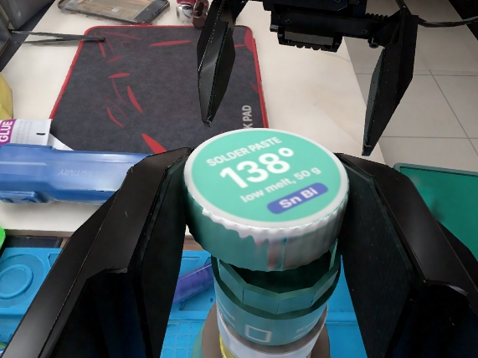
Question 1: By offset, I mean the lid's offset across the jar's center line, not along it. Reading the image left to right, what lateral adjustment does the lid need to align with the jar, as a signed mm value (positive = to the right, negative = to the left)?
+4.8 mm
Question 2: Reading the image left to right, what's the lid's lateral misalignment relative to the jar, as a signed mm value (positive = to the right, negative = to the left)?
-4.8 mm
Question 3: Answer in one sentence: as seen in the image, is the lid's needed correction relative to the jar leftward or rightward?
Its needed correction is rightward.
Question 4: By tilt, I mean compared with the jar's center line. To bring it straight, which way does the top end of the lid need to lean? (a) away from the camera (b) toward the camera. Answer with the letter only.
b
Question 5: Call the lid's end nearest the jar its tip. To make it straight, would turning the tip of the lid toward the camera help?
No
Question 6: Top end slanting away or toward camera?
away
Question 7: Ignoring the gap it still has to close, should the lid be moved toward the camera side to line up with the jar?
Yes
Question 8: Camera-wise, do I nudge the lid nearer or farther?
nearer
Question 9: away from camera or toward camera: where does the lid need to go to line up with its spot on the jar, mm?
toward camera, 2.8 mm
